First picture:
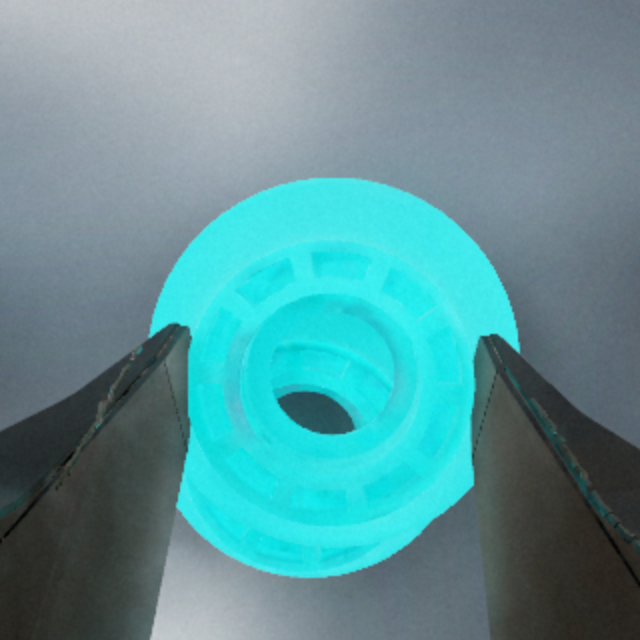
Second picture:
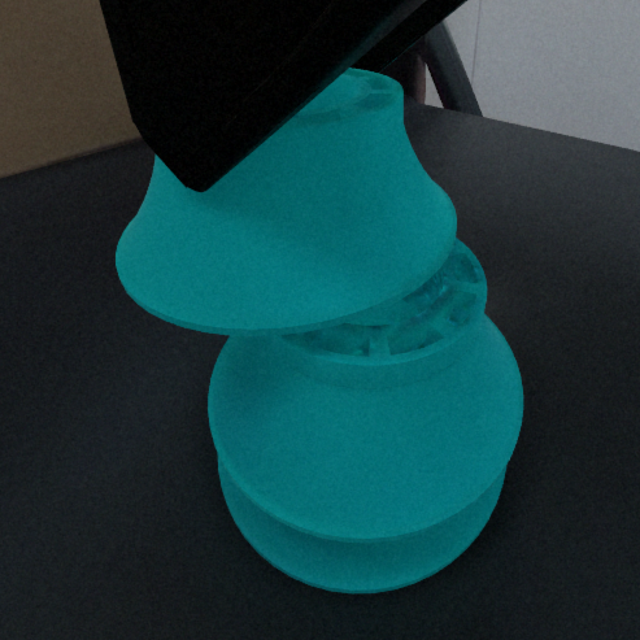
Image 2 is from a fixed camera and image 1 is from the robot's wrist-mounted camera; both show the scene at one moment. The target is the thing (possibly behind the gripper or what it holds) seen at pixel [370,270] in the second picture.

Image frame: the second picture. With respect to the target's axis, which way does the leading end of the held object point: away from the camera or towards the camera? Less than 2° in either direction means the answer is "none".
none
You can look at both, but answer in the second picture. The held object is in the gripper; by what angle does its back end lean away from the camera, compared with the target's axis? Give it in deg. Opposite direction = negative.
+1
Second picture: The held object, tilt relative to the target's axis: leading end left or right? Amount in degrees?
3° right
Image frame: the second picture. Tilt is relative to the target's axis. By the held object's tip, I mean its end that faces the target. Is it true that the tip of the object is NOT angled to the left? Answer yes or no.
yes
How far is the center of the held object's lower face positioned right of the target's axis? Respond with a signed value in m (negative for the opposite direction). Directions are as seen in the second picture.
-0.0136
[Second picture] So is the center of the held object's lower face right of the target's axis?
no
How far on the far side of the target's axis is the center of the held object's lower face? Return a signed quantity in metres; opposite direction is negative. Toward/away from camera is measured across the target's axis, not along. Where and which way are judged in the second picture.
+0.0125
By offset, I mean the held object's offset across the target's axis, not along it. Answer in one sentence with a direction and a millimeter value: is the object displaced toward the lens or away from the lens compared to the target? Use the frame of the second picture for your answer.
It is displaced 12.5 mm away from the lens.
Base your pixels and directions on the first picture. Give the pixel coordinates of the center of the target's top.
(301, 458)
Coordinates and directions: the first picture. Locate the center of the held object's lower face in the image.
(333, 364)
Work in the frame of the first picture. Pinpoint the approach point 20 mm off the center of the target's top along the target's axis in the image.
(293, 491)
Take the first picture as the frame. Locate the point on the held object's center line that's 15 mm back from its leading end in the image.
(331, 375)
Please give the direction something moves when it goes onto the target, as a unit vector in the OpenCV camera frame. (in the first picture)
[0.00, -0.13, 0.99]
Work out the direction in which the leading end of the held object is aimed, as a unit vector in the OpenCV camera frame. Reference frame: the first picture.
[0.00, -0.08, 1.00]
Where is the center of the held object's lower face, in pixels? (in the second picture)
(296, 218)
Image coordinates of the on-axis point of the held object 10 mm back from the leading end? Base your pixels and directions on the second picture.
(291, 172)
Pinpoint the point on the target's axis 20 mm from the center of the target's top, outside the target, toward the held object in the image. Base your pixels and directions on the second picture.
(372, 172)
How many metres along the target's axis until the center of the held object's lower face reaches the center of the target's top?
0.0042 m
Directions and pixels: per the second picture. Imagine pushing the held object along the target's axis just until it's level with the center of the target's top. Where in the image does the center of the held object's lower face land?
(298, 235)
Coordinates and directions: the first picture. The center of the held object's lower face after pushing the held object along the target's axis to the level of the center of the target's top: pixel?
(334, 360)
